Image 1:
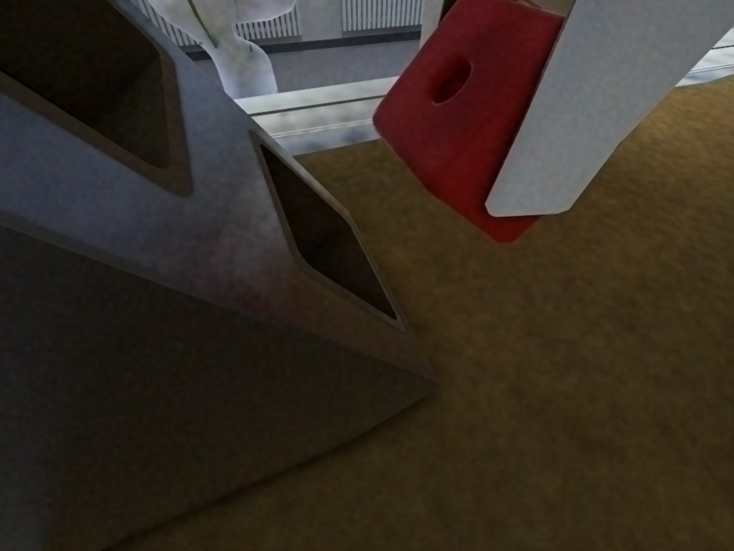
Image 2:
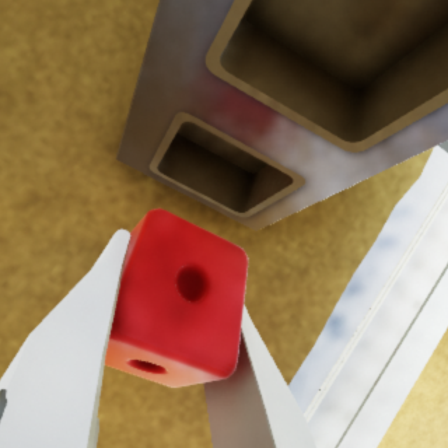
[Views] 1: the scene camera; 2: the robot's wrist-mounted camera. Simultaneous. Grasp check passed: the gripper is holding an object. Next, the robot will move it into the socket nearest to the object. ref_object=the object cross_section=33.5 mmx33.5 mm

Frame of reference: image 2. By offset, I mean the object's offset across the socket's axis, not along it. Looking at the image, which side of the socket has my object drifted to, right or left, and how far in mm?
Left, 2.6 mm
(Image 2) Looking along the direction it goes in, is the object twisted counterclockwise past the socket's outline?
No.
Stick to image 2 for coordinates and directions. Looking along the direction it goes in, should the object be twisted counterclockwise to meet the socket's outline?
Yes.
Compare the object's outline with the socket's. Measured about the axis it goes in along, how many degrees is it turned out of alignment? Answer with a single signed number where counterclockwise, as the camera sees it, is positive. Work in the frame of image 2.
-5 degrees
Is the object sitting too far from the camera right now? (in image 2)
Yes
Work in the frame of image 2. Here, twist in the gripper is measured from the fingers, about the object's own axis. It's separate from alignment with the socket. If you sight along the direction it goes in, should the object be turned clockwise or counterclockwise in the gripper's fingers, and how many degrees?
Clockwise, 3 degrees
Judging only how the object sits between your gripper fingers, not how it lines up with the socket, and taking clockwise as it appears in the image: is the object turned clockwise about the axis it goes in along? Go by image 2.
No
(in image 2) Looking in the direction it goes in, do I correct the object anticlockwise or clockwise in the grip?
clockwise
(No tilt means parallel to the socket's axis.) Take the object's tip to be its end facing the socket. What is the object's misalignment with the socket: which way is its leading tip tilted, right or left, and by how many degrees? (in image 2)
Left, 6 degrees
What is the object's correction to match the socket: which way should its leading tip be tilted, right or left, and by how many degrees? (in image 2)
Right, 6 degrees
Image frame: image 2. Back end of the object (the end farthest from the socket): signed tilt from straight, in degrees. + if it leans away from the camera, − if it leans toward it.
-13°
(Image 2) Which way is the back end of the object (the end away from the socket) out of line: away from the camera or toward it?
Toward it
